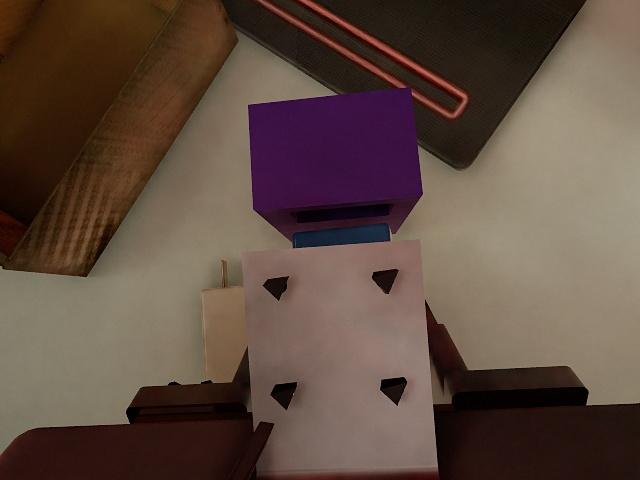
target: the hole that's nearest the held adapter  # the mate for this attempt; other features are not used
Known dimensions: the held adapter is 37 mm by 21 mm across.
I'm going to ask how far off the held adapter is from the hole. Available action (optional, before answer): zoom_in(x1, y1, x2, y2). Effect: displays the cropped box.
zoom_in(270, 130, 450, 310)
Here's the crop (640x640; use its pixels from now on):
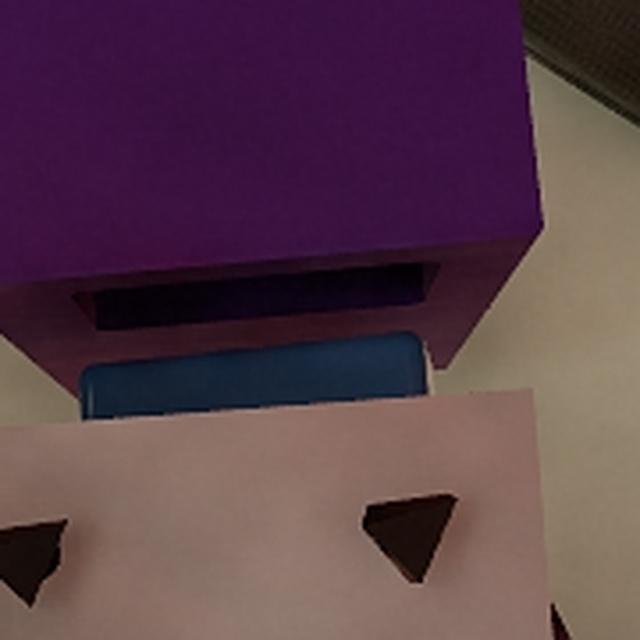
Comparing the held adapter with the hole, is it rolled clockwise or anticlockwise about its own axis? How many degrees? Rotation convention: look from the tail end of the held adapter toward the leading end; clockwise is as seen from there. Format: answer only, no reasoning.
Anticlockwise, 8.2°
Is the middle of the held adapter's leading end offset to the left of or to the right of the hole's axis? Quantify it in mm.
0 mm
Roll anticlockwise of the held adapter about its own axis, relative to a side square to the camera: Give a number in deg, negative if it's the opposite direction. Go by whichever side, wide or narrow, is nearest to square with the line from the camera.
+8.9
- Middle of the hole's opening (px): (257, 298)
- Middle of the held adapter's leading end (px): (258, 350)
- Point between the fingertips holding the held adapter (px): (271, 589)
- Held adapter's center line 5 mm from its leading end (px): (262, 394)
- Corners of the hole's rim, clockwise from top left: (68, 292), (443, 259), (423, 304), (98, 332)
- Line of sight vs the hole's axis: 78.3°
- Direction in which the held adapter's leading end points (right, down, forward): [-0.07, -0.99, 0.14]
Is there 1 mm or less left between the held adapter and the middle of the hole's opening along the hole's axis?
No
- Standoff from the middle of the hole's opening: 6 mm
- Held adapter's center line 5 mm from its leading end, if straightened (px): (262, 394)
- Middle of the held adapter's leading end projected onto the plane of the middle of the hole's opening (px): (254, 299)
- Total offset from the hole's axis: 0 mm
